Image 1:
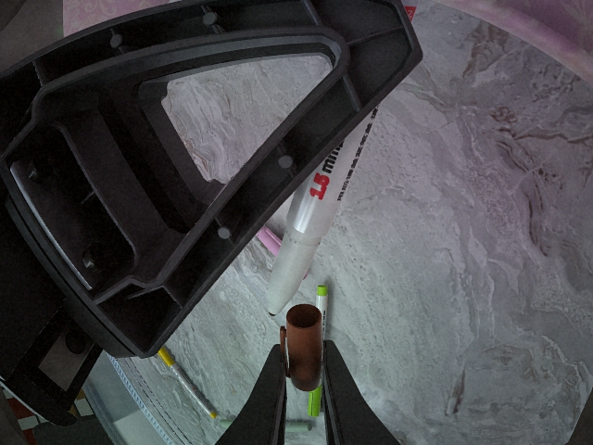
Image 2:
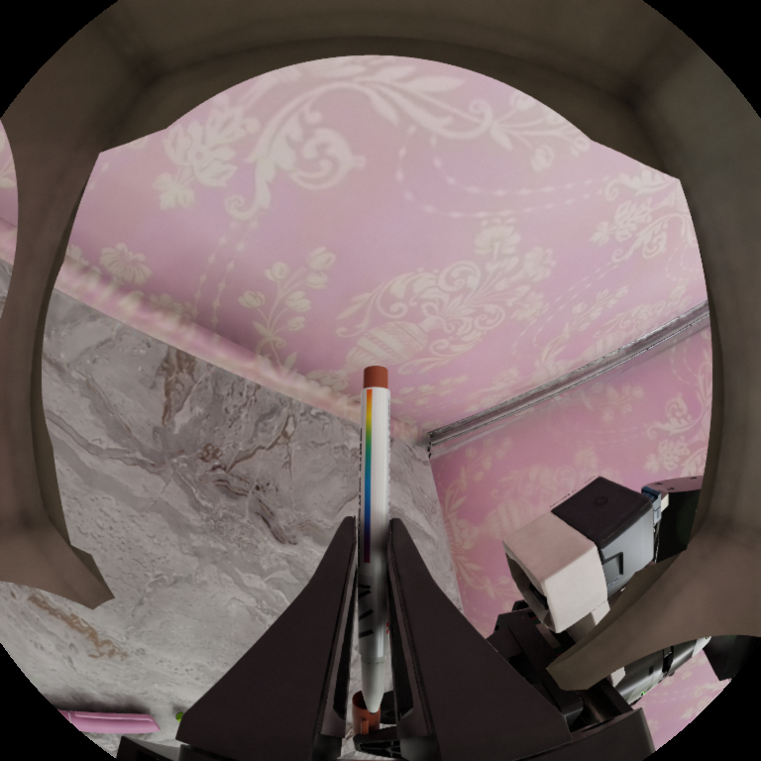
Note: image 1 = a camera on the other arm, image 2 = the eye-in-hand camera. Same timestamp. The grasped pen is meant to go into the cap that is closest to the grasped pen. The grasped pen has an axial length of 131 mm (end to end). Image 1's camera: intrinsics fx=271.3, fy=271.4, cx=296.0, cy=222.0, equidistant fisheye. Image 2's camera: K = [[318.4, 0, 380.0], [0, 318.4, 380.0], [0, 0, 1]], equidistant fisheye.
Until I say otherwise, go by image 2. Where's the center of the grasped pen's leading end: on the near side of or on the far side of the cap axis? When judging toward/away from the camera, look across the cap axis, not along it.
Near side

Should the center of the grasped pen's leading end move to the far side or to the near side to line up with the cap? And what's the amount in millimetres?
Far side, 9.2 mm

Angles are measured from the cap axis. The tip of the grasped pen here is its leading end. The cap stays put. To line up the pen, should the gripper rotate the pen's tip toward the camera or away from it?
Rotate the tip 20° away from the camera.

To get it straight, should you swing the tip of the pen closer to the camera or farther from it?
farther

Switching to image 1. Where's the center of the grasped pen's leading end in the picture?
(271, 315)

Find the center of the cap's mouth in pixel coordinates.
(303, 315)

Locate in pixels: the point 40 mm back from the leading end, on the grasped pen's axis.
(320, 191)

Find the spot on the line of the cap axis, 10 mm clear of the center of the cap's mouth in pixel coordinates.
(303, 291)

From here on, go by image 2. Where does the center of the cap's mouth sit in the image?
(365, 699)

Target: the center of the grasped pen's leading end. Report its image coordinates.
(372, 714)

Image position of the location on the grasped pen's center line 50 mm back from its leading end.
(373, 606)

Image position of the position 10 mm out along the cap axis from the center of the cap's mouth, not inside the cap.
(365, 687)

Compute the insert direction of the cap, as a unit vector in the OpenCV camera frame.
[-0.02, 1.00, 0.02]

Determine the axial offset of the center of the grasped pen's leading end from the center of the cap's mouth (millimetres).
2.9 mm

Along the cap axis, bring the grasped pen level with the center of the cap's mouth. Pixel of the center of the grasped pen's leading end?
(372, 717)

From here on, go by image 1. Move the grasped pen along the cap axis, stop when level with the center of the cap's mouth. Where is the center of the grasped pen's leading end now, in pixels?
(272, 321)

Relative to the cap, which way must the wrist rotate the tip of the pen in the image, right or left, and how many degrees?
Right, 20 degrees

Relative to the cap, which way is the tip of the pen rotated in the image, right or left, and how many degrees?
Left, 20 degrees

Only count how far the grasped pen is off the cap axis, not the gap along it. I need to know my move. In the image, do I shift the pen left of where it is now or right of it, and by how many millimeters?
Right of it, 9.5 mm

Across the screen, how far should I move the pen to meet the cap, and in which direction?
9.5 mm to the right
